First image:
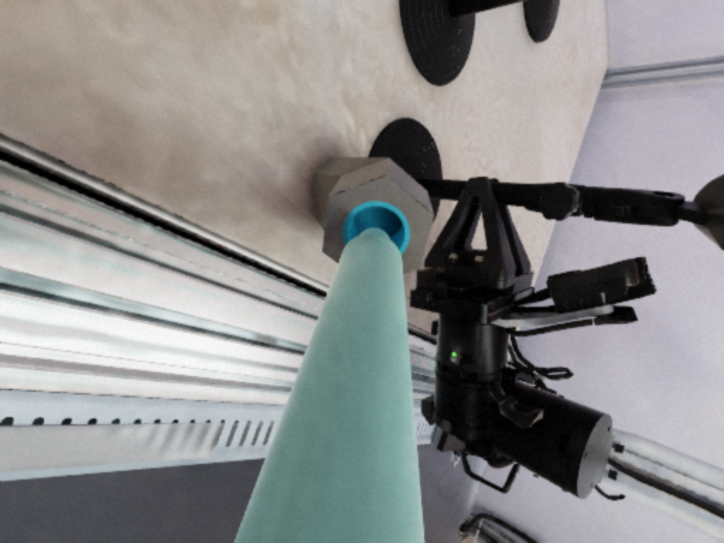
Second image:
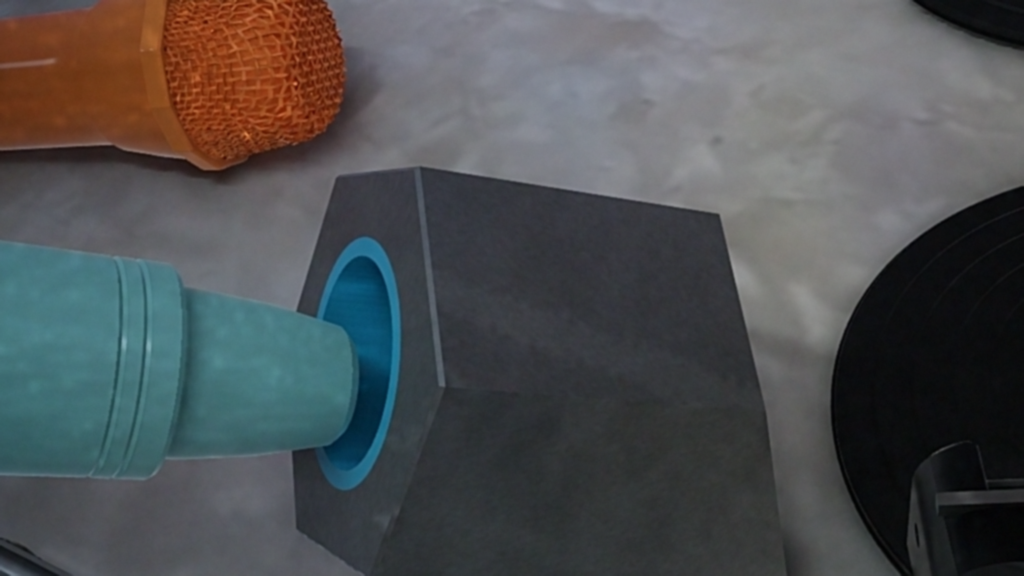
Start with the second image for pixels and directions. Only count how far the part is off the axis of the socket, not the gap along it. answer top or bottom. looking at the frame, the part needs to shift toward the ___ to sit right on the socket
top
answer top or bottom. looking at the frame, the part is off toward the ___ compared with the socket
bottom
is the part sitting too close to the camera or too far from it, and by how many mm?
too close to the camera, 1.4 mm
